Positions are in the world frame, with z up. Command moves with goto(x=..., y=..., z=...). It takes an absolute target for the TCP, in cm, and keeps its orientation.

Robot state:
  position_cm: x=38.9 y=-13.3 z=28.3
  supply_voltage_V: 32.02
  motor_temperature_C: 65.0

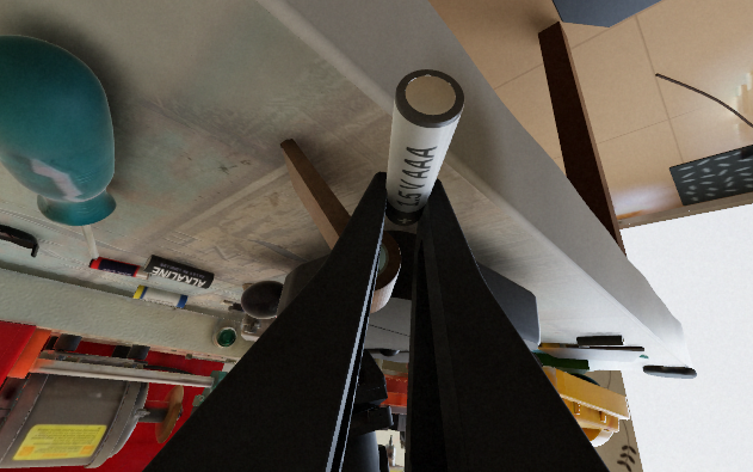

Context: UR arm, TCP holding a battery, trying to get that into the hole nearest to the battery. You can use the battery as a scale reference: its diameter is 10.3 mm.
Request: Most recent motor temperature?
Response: 65.0 C
